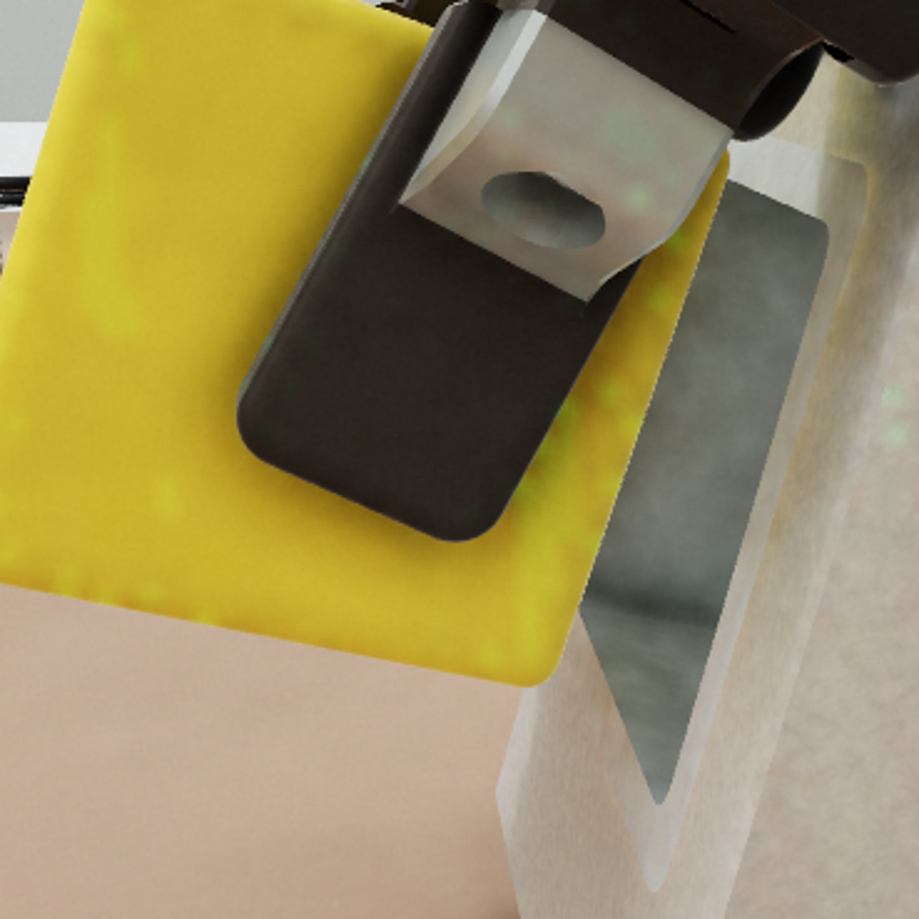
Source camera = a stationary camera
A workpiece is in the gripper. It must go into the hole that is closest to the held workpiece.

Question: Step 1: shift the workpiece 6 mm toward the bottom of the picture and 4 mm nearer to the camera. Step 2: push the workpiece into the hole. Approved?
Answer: No. Swing the workpiece's tail end 3.0 degrees toward the bottom of the picture and 5.2 degrees further from the camera, pivoting on its leading end. Then make that move, and push it straight in.
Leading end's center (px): [581, 364]
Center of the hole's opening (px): [679, 445]
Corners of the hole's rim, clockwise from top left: [692, 162], [835, 226], [661, 819], [572, 595]
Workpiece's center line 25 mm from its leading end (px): [331, 291]
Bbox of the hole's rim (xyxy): [572, 162, 835, 819]
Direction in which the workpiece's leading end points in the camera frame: [0.88, 0.27, 0.39]
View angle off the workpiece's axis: 73.4 degrees
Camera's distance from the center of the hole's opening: 15.2 cm
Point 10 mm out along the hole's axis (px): [581, 424]
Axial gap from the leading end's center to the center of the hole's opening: 11 mm
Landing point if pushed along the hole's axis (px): [681, 387]
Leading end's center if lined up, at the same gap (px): [575, 422]
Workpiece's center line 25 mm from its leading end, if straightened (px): [325, 305]
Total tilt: 6.0 degrees
